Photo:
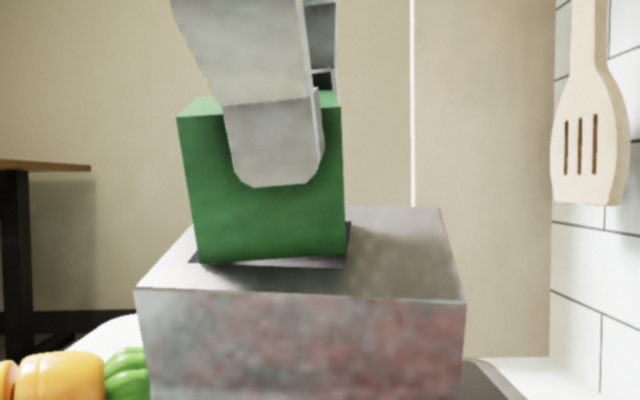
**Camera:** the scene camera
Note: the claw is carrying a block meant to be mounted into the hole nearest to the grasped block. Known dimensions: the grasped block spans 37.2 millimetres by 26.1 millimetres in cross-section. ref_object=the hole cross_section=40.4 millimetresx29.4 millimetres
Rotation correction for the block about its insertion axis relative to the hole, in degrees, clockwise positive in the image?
+10

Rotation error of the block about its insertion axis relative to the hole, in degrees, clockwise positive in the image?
-10

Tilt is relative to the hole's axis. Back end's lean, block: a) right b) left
b

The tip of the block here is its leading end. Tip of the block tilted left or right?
Right

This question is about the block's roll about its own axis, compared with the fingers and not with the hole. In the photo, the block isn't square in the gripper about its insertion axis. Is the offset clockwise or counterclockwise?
Counterclockwise
